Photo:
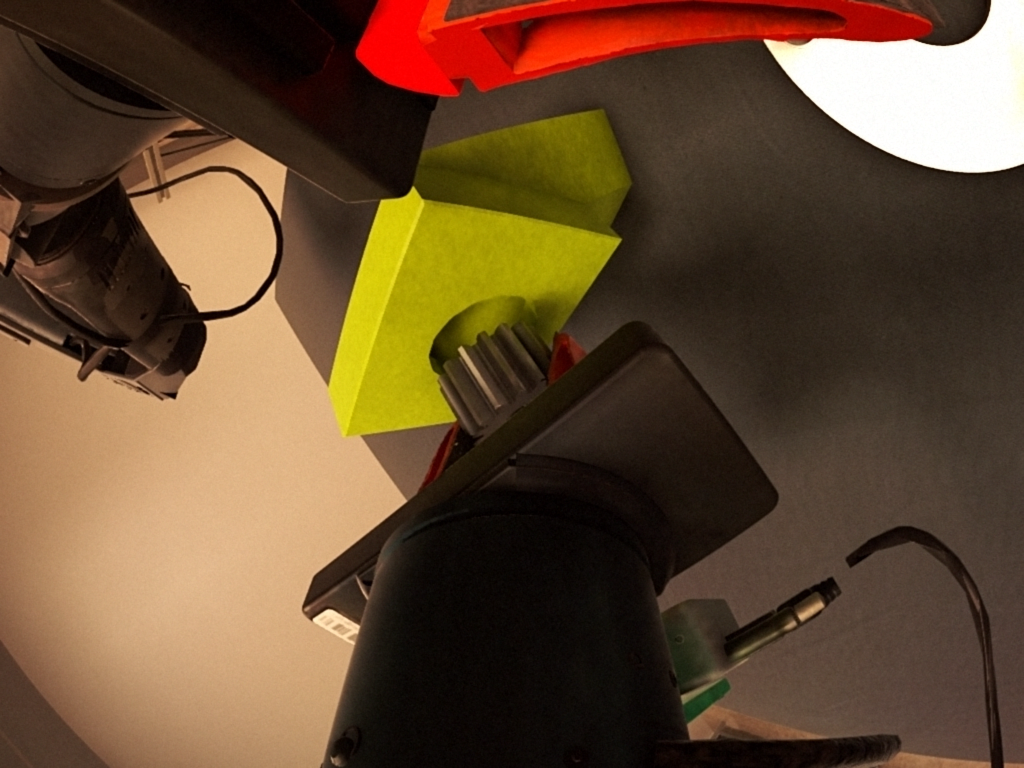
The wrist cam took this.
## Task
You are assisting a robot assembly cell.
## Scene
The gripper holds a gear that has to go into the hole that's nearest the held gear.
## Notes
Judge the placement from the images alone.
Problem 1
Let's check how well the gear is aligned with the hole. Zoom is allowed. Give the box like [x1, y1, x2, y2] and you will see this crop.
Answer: [340, 240, 590, 490]
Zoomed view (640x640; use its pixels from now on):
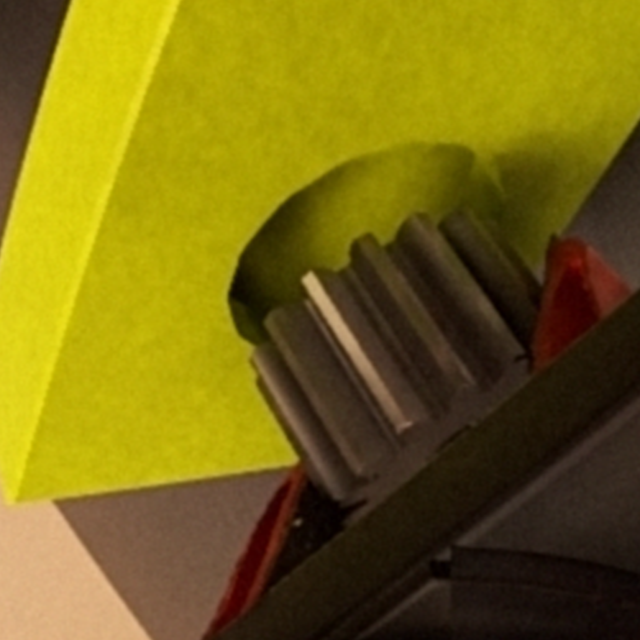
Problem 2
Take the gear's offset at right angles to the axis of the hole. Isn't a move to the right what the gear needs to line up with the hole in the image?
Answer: Yes
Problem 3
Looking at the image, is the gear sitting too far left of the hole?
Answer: Yes
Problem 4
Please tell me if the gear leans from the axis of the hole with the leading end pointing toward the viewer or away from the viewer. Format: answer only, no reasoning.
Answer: toward
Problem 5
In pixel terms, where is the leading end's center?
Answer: (377, 306)
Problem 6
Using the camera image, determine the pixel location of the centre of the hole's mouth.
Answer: (371, 258)
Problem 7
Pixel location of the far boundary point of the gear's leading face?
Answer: (406, 354)
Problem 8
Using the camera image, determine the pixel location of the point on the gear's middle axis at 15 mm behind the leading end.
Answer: (429, 385)
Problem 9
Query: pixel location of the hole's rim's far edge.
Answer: (410, 326)
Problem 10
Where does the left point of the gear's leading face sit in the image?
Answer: (256, 384)
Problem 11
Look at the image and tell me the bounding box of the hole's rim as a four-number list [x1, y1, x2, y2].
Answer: [227, 142, 505, 357]
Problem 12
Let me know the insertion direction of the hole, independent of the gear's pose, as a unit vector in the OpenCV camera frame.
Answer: [-0.45, -0.76, 0.47]
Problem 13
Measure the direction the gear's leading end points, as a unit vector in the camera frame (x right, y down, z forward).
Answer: [-0.52, -0.77, 0.37]
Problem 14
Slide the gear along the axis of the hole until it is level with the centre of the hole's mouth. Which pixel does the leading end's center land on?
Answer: (353, 265)
